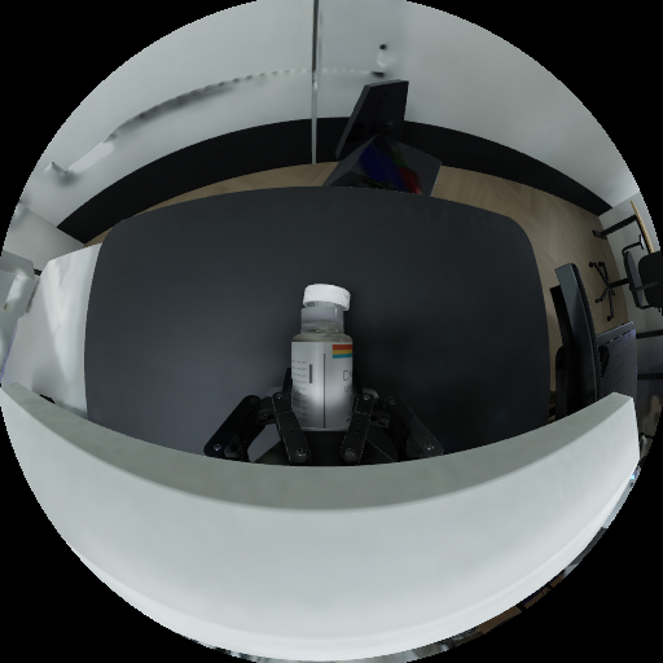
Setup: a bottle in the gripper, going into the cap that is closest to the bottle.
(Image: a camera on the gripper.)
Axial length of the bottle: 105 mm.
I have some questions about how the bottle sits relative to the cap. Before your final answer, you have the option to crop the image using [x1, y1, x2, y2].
[250, 280, 430, 460]
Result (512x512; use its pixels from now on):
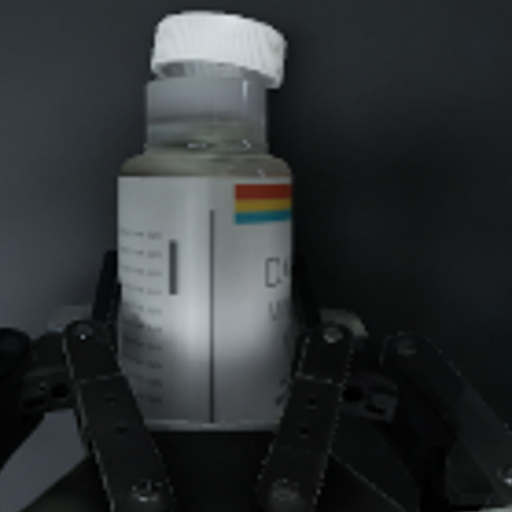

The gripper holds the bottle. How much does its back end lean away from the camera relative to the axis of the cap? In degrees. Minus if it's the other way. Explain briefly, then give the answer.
If it were straight, the bottle would be seen about 78° from end-on
It's seen about 83° from end-on
Its back end leans 83 - 78 = 5° farther from the camera, so its leading end points closer to the camera
So: 5

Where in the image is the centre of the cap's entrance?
(215, 77)

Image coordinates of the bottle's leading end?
(206, 84)

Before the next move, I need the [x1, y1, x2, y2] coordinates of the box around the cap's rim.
[159, 62, 273, 91]

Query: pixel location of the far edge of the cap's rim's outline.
(214, 89)

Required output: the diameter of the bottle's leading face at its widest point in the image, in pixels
119 px

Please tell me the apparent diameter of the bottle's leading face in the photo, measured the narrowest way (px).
15 px

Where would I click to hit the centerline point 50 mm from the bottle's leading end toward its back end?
(205, 256)

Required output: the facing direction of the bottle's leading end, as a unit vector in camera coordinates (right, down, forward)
[0.01, -1.00, 0.04]

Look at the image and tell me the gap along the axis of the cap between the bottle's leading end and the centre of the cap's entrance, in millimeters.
4.1 mm

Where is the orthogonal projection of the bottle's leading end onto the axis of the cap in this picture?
(214, 91)

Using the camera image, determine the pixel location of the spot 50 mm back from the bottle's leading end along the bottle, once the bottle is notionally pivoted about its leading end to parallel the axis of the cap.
(184, 255)

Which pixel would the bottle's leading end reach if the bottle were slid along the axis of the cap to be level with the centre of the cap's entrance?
(208, 71)
